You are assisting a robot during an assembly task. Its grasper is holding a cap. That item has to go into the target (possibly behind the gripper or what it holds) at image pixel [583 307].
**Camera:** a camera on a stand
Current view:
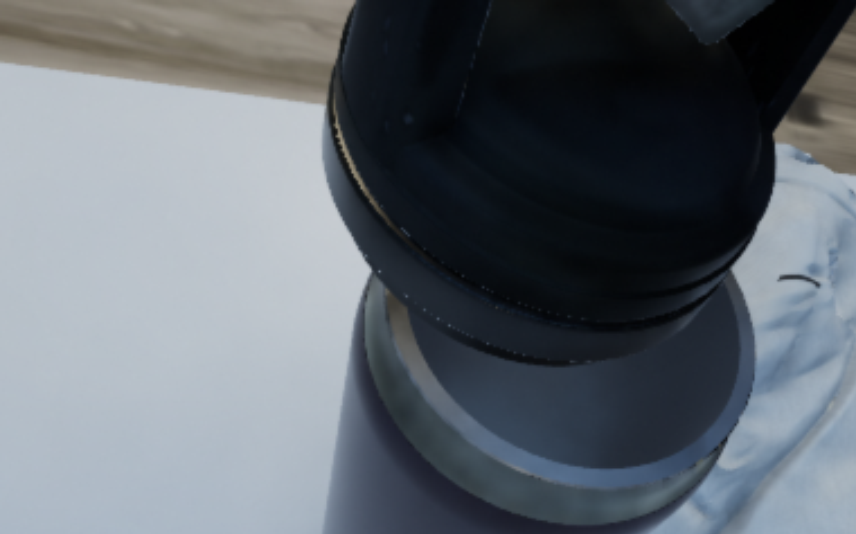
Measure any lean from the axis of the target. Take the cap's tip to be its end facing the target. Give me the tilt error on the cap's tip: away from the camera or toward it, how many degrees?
Toward the camera, 3°
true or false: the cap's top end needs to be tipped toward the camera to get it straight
true
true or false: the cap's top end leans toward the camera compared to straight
false
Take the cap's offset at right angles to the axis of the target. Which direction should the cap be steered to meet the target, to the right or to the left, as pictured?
It should be steered to the right.
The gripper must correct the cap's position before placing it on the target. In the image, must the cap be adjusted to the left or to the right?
To the right
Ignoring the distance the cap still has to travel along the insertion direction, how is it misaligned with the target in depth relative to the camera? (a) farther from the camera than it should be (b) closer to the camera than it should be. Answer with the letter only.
a
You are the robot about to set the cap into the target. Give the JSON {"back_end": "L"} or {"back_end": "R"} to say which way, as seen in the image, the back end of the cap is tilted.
{"back_end": "R"}
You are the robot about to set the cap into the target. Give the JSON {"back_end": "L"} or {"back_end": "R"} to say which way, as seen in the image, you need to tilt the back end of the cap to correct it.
{"back_end": "L"}
